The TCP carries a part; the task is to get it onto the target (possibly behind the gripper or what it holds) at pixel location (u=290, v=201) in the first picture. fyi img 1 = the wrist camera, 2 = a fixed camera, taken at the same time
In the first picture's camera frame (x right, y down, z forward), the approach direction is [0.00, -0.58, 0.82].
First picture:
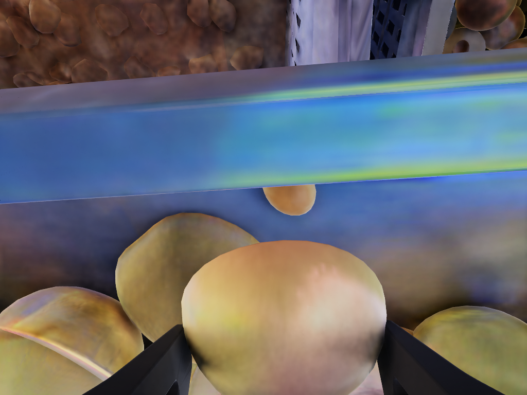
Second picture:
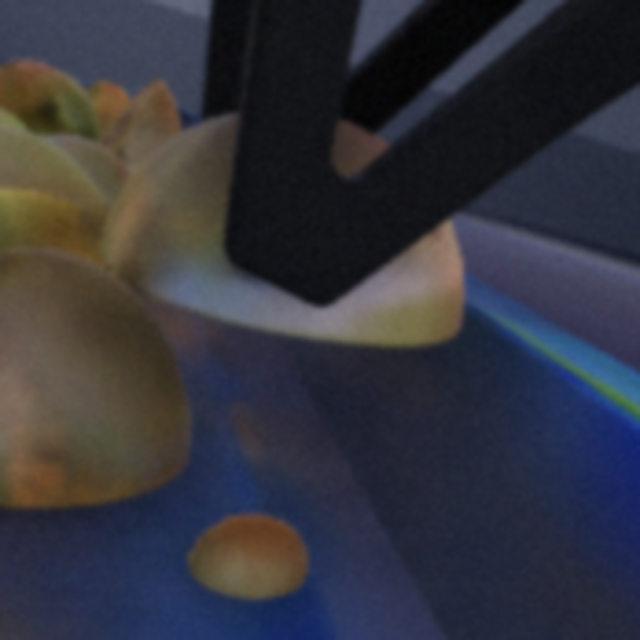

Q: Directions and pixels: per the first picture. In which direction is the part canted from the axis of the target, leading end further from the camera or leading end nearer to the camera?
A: Nearer
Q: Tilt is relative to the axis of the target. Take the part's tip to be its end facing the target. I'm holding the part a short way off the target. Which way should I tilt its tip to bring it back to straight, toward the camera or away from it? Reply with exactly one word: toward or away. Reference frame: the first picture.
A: away
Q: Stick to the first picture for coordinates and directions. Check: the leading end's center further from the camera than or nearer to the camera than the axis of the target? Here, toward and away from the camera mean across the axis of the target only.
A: Further
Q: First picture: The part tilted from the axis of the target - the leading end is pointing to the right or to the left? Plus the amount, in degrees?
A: Right, 0.4°
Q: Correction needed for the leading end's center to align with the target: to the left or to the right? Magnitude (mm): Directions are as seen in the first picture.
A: Right, 4.3 mm
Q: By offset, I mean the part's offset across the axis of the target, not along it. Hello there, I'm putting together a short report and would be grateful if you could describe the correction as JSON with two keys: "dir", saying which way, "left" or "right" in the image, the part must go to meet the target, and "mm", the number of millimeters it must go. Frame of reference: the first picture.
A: {"dir": "right", "mm": 4.3}
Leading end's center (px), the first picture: (283, 309)
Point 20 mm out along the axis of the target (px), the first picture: (293, 239)
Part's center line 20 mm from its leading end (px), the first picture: (286, 380)
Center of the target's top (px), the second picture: (262, 524)
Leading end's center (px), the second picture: (278, 285)
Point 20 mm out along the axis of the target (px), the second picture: (296, 420)
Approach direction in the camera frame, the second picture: [-0.26, 0.90, 0.35]
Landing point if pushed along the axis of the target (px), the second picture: (213, 503)
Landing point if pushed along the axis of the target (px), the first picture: (279, 220)
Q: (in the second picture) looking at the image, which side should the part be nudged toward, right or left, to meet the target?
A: right
